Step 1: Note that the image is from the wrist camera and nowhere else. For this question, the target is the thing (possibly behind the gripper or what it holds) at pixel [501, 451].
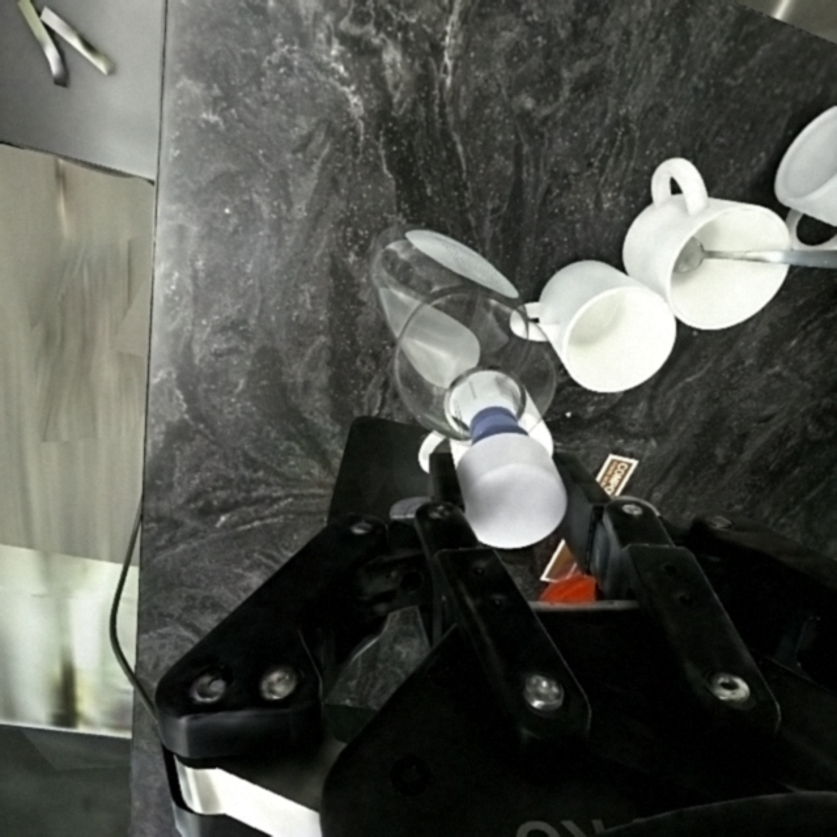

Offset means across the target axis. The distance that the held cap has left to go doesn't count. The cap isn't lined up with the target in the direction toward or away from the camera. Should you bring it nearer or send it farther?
Nearer

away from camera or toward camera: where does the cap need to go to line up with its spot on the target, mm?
toward camera, 3 mm

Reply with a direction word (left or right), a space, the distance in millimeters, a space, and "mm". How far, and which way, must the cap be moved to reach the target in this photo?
right 2 mm

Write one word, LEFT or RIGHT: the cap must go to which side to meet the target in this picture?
RIGHT

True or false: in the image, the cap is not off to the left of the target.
False
